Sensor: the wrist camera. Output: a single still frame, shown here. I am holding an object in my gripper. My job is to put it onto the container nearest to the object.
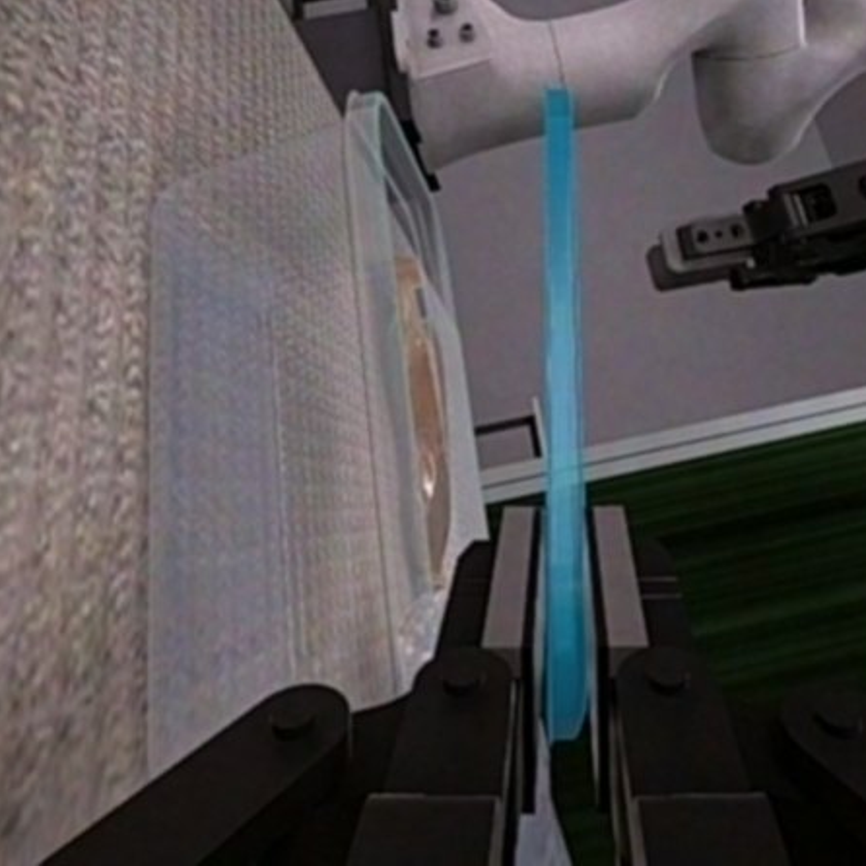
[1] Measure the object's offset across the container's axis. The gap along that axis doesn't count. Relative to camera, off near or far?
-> Far
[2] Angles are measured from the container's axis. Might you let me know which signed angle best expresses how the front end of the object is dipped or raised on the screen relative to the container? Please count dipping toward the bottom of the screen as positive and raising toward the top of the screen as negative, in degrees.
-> -10.9°
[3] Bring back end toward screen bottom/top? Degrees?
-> Toward screen top, 10.9°
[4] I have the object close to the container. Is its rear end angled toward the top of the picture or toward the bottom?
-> Bottom
